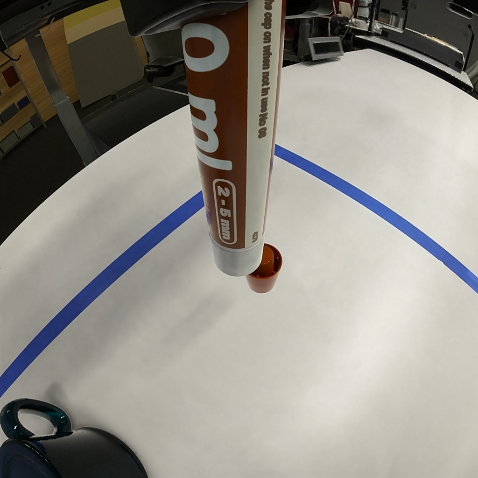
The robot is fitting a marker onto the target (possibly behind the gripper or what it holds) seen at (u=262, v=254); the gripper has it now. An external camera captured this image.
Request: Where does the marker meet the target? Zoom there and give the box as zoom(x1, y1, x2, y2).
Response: zoom(160, 170, 330, 340)
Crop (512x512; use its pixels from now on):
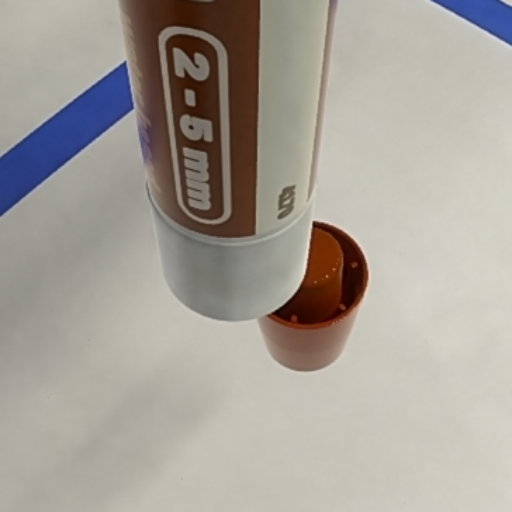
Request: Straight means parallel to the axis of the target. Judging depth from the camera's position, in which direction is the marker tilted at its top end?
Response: Away from the camera's position
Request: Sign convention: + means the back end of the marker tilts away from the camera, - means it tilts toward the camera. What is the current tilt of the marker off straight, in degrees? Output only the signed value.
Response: +3
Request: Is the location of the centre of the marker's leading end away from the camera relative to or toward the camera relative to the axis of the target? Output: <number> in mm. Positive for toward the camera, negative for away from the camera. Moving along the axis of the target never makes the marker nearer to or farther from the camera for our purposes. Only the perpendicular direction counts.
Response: 7.1
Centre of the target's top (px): [307, 254]
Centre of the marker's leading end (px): [233, 257]
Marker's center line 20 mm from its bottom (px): [231, 149]
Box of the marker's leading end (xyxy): [161, 199, 306, 323]
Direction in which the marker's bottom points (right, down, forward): [0.01, 0.59, 0.81]
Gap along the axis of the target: 13.0 mm
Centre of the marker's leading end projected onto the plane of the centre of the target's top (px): [241, 304]
